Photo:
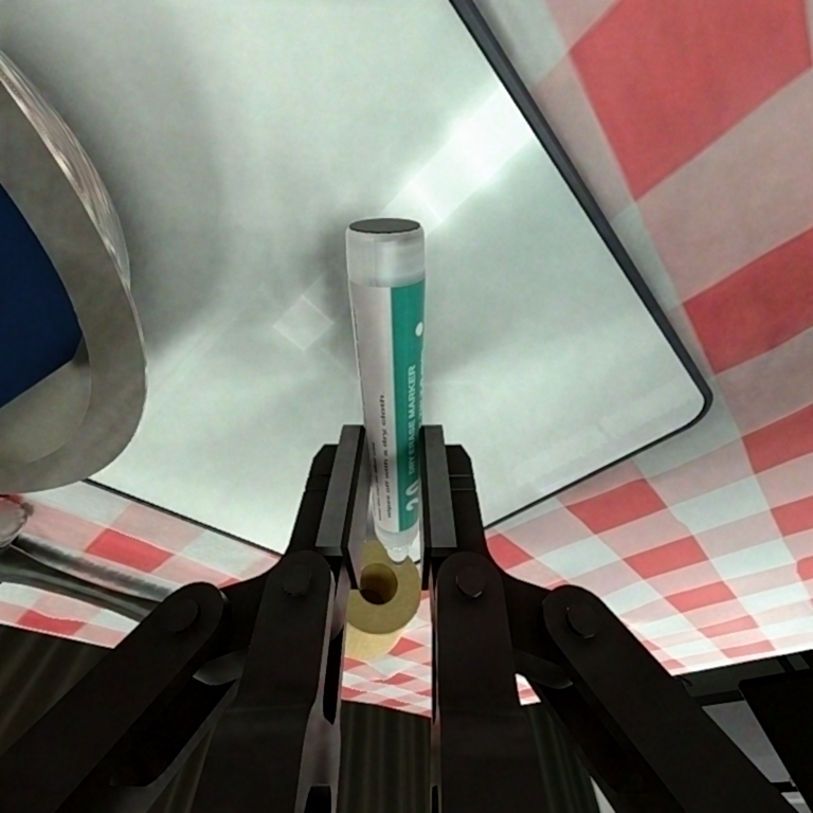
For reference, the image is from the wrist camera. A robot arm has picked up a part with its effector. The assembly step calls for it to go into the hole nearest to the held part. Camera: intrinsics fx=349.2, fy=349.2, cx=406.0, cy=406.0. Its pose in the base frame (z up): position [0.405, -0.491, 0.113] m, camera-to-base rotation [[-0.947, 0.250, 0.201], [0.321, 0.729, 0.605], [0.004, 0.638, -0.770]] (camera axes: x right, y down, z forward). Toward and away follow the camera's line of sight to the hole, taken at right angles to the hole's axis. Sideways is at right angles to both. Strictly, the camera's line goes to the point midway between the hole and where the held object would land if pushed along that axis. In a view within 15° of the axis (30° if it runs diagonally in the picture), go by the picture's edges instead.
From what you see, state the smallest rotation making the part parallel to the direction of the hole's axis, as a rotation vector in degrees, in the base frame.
[-2, 1, -14]
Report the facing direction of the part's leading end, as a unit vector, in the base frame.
[0.31, 0.95, 0.04]
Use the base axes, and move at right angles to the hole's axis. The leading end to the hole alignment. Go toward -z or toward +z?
-z
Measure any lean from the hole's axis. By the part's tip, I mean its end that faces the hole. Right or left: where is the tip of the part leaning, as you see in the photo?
right
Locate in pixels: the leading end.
[398, 565]
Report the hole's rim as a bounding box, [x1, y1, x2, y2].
[357, 562, 397, 604]
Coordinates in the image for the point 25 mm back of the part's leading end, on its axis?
[397, 529]
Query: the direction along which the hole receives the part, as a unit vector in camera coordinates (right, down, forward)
[-0.23, 0.75, 0.62]
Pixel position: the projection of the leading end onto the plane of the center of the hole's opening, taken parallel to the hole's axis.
[388, 586]
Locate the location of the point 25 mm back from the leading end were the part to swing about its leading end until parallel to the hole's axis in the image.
[413, 533]
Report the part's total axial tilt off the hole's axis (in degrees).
14
